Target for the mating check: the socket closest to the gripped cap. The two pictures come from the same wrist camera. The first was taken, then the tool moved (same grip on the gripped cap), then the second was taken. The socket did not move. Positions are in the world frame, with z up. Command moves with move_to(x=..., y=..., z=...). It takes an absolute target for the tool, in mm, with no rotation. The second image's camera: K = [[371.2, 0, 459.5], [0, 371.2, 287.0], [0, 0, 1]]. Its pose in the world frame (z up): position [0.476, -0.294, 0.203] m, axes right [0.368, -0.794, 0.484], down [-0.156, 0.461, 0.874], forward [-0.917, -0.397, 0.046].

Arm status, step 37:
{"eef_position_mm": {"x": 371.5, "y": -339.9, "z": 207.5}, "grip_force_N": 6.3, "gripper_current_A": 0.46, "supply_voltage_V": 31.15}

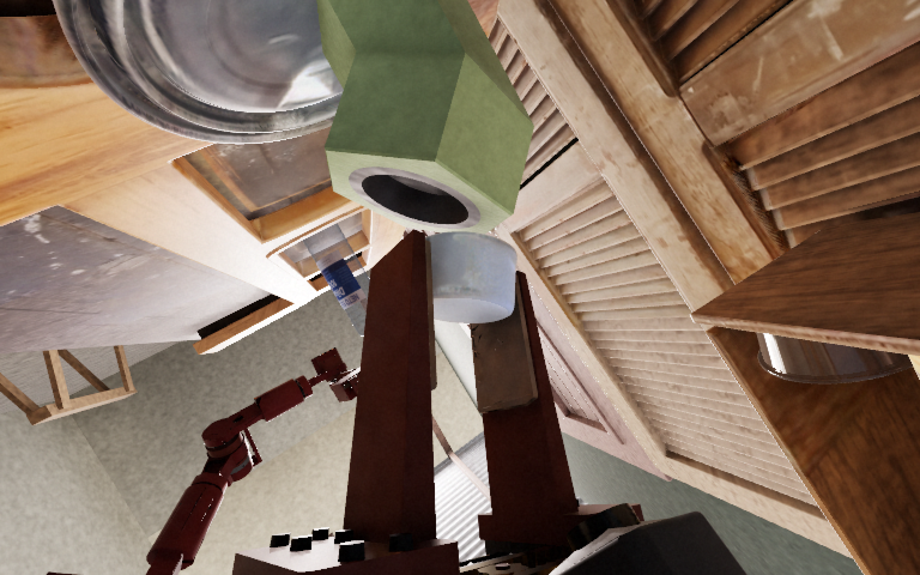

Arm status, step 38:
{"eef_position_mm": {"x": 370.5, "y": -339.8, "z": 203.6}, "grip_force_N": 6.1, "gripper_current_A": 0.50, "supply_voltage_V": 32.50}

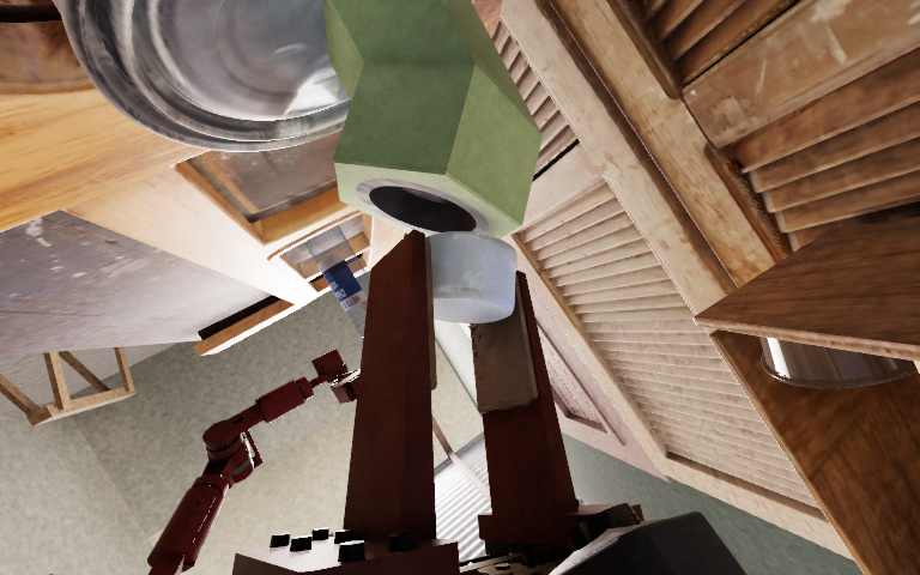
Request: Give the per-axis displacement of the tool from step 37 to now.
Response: {"x": -1.0, "y": 0.1, "z": -3.9}
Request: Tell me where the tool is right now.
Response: {"x": 370.5, "y": -339.8, "z": 203.6}
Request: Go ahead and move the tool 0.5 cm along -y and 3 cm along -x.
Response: move_to(x=340.5, y=-344.8, z=203.6)
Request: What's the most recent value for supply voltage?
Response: 32.50 V
